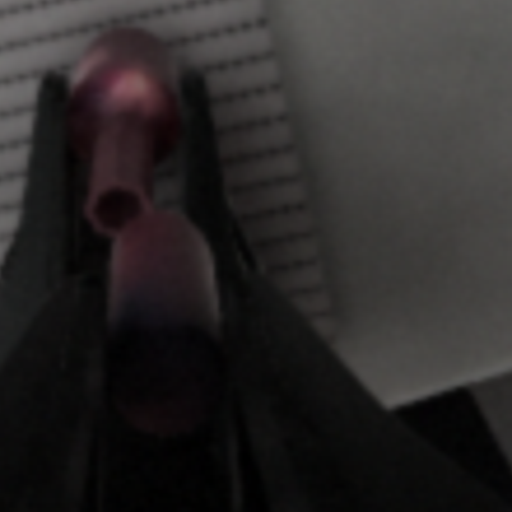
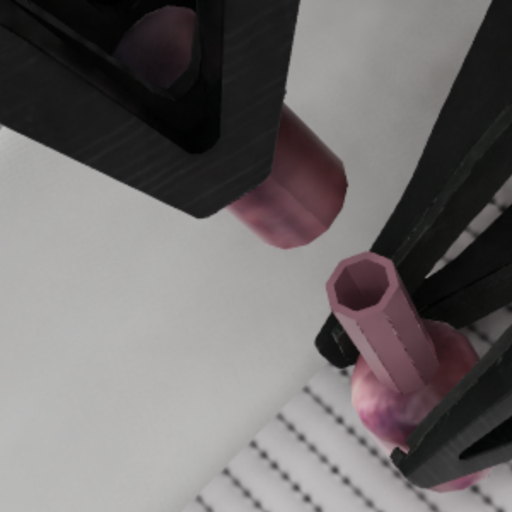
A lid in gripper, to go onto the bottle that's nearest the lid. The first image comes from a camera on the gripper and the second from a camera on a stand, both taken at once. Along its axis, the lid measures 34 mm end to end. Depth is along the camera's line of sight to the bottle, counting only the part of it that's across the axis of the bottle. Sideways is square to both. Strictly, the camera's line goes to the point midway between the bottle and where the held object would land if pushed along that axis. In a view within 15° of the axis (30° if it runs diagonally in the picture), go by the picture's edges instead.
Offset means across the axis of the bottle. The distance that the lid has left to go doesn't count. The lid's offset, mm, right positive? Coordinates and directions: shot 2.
-1 mm
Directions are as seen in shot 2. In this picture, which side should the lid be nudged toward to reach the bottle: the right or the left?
It should be nudged toward the right.
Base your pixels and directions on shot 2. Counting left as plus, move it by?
-1 mm
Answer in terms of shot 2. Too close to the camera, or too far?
Too far.
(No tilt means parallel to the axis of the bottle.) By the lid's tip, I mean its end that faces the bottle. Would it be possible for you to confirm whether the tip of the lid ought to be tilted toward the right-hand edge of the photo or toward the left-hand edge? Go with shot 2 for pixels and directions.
It ought to be tilted toward the left-hand edge.
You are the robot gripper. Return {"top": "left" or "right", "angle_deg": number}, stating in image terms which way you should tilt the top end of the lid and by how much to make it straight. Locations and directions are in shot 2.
{"top": "right", "angle_deg": 11}
